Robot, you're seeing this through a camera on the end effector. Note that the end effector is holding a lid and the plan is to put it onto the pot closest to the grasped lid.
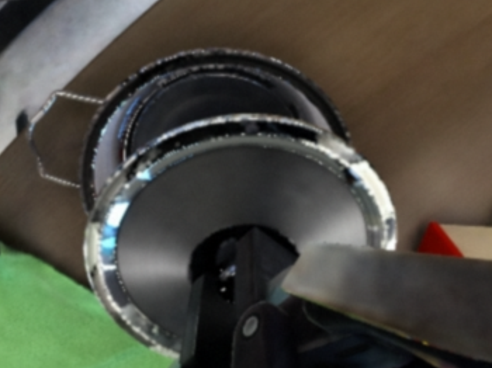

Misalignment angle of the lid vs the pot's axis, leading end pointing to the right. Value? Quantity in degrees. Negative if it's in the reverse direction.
0

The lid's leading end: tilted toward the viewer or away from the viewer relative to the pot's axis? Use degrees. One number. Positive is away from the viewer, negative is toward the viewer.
1

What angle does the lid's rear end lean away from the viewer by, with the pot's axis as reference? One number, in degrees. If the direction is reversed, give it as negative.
-1

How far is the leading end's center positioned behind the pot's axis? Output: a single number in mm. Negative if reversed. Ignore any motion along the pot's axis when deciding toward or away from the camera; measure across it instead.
13

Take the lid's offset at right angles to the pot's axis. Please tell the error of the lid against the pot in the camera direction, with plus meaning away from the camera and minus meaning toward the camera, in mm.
+13 mm

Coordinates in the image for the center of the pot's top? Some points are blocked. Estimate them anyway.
(218, 191)

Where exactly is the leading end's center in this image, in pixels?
(243, 264)

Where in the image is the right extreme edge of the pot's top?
(357, 177)

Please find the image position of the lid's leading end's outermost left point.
(111, 272)

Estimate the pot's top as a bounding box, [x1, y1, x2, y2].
[77, 49, 357, 296]

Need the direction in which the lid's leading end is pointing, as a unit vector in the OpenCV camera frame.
[-0.05, -0.32, 0.94]

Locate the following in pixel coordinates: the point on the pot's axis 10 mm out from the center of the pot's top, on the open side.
(219, 206)

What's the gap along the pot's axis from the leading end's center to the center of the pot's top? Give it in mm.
25 mm

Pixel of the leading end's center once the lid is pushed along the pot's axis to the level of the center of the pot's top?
(238, 220)
